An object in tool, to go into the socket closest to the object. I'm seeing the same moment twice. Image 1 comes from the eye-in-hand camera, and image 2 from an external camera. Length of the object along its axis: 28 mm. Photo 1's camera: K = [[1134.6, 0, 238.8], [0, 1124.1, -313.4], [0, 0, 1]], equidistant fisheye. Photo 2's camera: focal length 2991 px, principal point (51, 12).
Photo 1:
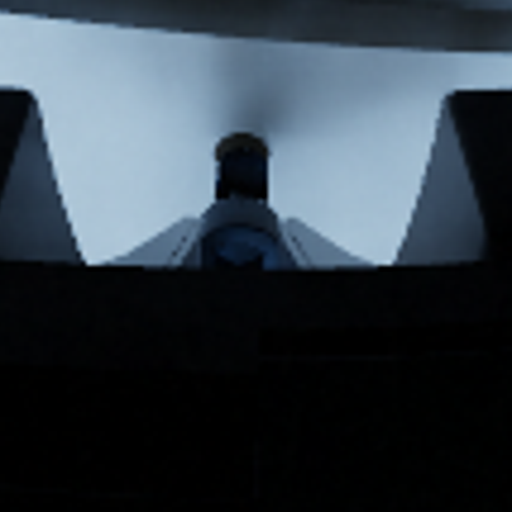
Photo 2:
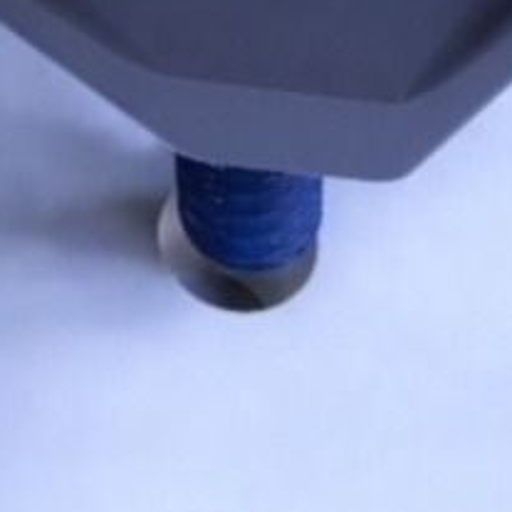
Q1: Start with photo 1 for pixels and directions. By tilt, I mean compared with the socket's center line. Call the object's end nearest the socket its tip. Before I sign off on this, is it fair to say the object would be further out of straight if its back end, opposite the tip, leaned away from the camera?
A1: No
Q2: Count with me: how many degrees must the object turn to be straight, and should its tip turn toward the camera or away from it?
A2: 10 degrees, toward the camera.
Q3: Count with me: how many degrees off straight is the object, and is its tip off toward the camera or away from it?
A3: 10 degrees, away from the camera.
